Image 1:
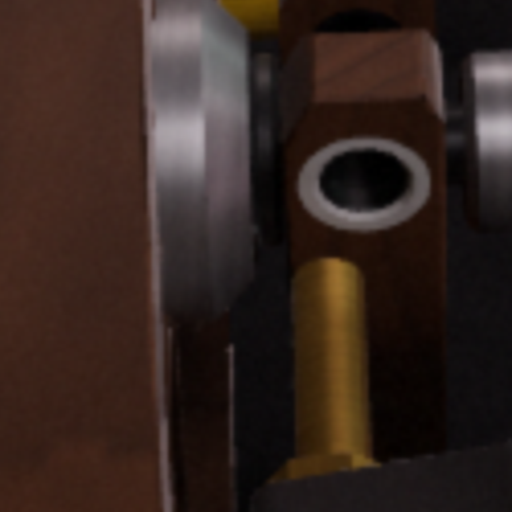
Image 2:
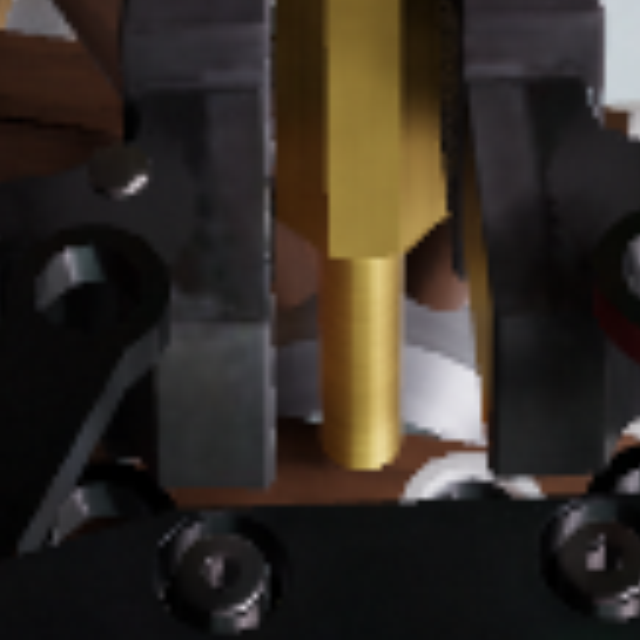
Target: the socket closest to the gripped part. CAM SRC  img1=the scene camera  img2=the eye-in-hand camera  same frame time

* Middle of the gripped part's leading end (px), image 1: (327, 272)
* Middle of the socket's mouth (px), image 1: (364, 183)
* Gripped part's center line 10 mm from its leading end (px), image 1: (331, 382)
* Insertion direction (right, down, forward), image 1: [0.08, -0.73, 0.68]
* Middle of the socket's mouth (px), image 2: (474, 517)
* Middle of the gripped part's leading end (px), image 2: (361, 446)
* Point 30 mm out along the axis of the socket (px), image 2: (488, 128)
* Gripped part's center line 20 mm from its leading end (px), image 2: (360, 193)
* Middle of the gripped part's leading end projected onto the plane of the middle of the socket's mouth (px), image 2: (361, 465)
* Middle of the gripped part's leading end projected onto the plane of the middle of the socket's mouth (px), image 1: (327, 256)
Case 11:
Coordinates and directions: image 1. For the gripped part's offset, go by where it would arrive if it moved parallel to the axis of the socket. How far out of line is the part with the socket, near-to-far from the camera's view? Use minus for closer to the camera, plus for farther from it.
+7 mm
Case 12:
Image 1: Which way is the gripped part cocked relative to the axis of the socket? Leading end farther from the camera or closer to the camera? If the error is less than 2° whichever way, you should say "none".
none
